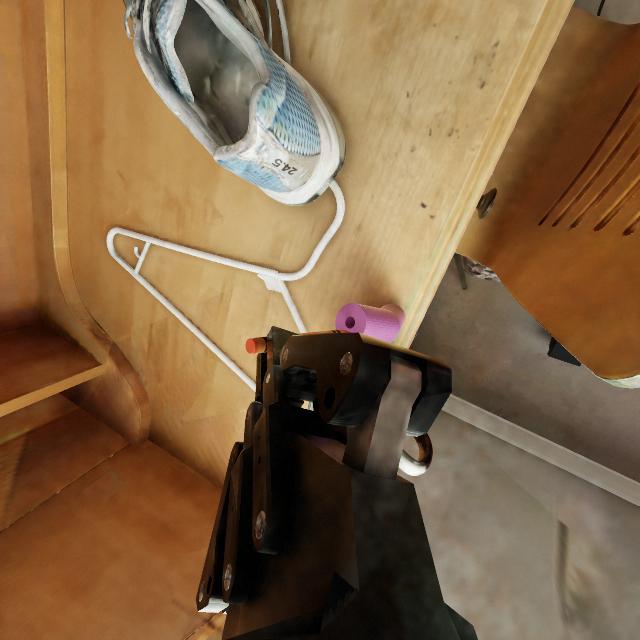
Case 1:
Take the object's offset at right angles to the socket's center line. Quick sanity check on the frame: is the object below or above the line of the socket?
Below

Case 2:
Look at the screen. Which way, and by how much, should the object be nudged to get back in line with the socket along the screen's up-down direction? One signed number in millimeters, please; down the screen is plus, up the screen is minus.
-8.4 mm

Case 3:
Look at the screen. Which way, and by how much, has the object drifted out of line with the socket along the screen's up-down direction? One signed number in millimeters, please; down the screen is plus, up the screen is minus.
+8.4 mm

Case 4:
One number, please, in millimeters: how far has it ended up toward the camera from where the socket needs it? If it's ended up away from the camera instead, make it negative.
+4.2 mm

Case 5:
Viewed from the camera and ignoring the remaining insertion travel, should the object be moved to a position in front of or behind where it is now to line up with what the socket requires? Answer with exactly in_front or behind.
behind

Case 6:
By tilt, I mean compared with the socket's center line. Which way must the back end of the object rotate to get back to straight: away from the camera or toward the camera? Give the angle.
Away from the camera, 3.5°

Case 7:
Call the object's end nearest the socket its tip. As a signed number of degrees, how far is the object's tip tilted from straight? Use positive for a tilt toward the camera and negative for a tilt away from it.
-3.5°

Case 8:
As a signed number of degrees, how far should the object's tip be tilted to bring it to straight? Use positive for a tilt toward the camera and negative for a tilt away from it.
+3.5°

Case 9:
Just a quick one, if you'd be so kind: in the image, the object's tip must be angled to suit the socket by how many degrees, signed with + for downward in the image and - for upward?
+6.4°

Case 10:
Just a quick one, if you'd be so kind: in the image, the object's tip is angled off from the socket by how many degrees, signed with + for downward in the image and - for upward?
-6.4°

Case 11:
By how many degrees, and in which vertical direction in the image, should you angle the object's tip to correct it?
6.4° down
